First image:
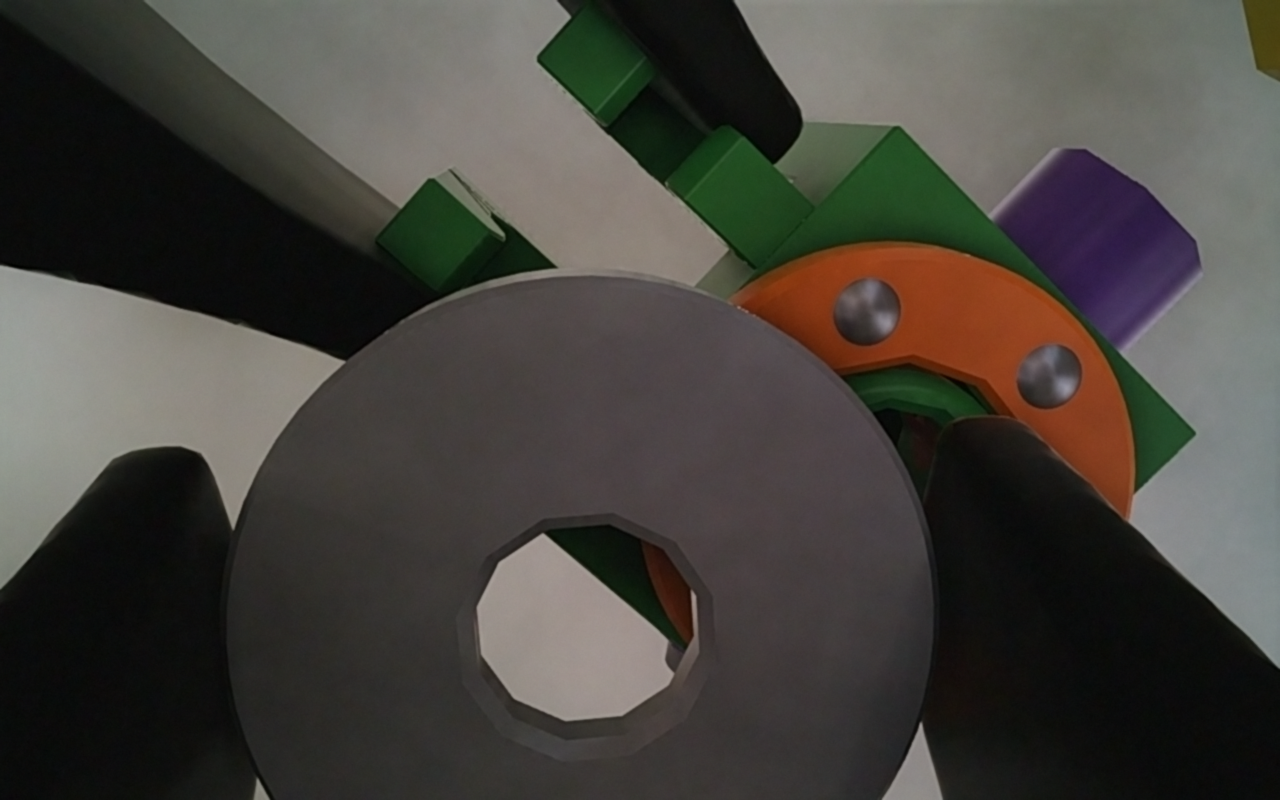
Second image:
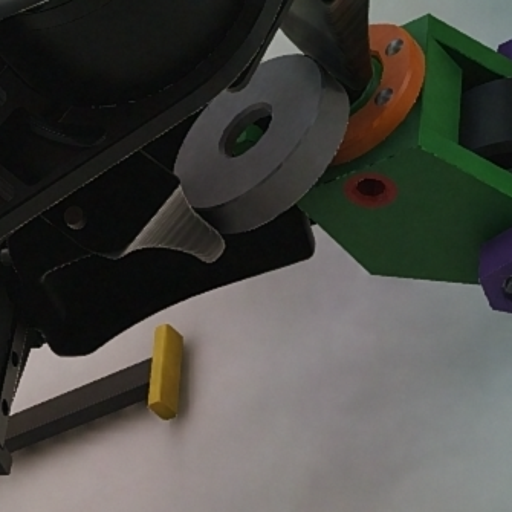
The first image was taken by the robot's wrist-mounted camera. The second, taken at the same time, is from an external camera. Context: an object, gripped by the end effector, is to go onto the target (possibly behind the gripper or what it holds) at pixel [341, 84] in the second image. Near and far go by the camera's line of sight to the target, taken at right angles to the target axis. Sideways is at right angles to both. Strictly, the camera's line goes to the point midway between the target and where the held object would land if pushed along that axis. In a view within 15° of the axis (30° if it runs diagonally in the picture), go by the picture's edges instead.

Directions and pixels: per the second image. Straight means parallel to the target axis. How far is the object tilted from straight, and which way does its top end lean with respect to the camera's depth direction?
4 degrees, top end away from the camera
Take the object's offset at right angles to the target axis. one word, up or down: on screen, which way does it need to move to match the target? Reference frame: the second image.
up
